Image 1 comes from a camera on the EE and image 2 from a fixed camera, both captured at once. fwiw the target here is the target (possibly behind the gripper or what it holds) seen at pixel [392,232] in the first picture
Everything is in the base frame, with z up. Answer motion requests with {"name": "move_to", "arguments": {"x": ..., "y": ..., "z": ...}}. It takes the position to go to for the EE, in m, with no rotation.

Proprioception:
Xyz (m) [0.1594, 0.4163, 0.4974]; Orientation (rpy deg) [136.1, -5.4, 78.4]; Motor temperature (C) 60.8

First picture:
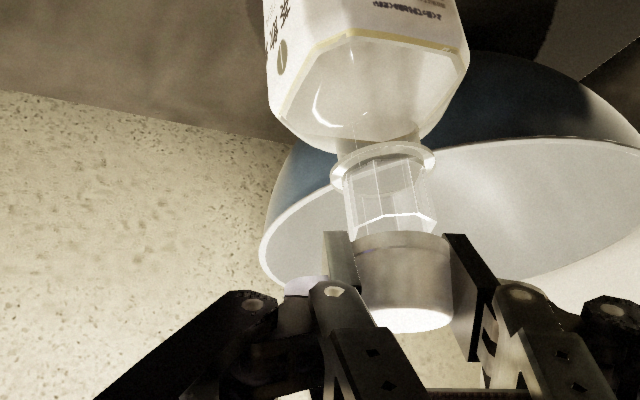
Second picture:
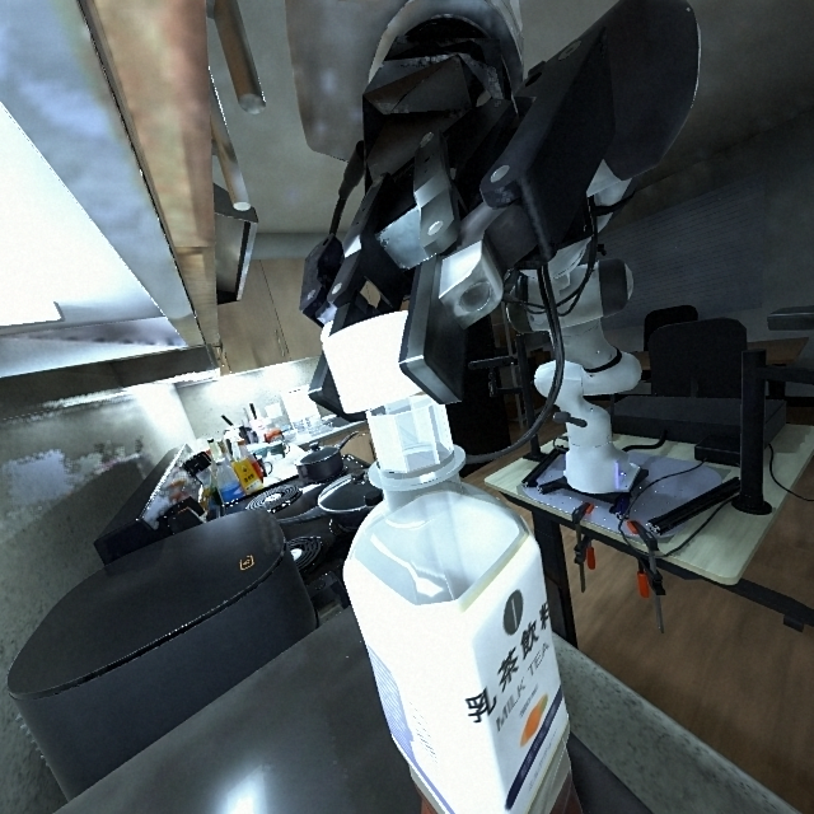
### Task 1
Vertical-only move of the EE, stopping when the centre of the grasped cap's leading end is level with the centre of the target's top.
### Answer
{"name": "move_to", "arguments": {"x": 0.1594, "y": 0.4163, "z": 0.4932}}
